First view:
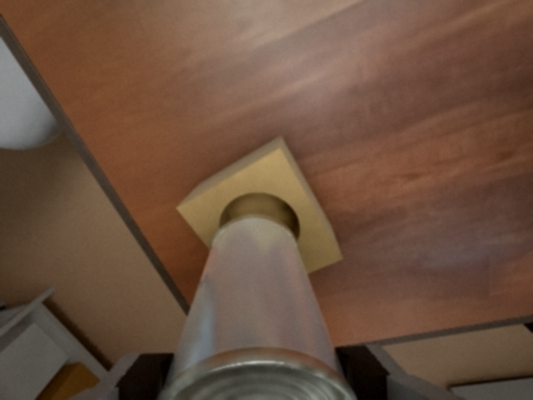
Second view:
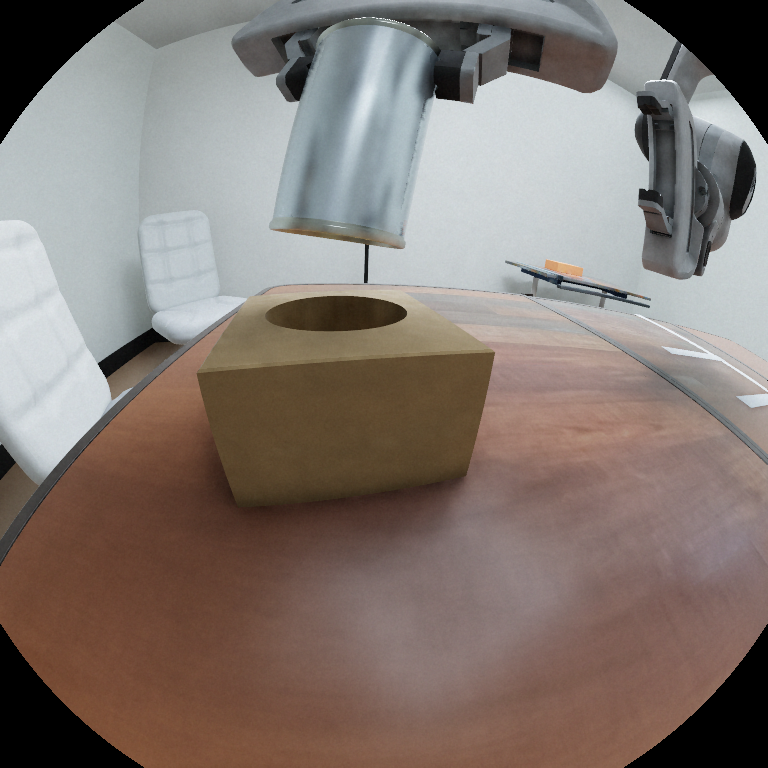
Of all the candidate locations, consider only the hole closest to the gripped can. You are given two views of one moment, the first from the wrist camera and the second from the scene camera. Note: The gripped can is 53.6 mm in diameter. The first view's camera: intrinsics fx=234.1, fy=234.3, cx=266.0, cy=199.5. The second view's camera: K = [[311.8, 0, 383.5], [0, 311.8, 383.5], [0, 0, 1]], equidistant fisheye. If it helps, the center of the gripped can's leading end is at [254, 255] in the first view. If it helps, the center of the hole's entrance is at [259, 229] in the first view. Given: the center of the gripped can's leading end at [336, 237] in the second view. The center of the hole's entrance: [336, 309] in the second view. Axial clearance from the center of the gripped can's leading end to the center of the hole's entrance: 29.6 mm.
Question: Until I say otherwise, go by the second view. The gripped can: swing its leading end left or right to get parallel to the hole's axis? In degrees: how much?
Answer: 9° right
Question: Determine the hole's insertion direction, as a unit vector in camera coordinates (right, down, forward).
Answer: [-0.04, 0.89, 0.46]
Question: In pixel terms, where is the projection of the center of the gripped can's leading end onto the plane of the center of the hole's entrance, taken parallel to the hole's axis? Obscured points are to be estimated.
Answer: [336, 309]
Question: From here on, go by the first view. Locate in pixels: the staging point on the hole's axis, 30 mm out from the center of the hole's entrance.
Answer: [254, 255]
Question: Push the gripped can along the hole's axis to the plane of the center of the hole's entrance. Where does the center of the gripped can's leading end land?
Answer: [259, 229]
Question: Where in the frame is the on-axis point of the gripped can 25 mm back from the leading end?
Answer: [254, 281]
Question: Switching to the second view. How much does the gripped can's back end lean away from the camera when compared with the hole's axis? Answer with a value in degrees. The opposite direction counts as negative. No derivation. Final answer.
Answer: 3
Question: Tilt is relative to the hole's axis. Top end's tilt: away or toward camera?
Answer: away
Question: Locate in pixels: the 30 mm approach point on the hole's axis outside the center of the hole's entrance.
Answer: [336, 236]
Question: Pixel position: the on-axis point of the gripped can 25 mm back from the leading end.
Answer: [348, 177]
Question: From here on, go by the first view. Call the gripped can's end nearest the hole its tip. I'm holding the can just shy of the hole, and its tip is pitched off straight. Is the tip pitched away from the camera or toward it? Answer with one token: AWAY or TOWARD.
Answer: AWAY
